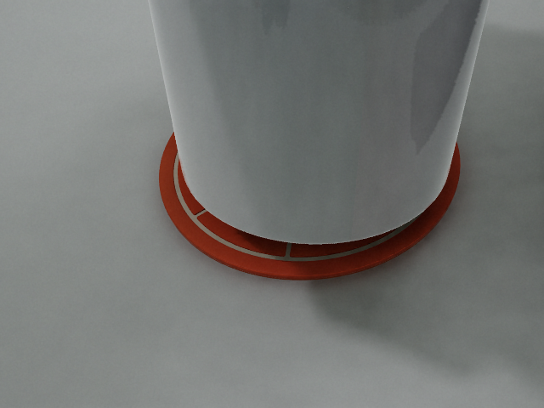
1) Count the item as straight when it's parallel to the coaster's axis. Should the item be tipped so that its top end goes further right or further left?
left
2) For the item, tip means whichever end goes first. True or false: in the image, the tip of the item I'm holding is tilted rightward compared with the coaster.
False
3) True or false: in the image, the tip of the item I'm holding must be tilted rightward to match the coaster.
True
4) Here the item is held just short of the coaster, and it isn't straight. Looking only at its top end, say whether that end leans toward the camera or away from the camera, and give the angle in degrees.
Away from the camera, 8°
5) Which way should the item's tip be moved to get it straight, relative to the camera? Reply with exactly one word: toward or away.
away
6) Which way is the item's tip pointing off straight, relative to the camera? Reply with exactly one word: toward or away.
toward
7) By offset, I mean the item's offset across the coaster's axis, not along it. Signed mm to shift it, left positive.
2.4 mm
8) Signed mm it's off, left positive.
-2.4 mm
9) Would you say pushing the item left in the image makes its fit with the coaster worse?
No
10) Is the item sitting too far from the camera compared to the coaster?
No
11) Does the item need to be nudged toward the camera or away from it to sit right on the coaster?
Away from it
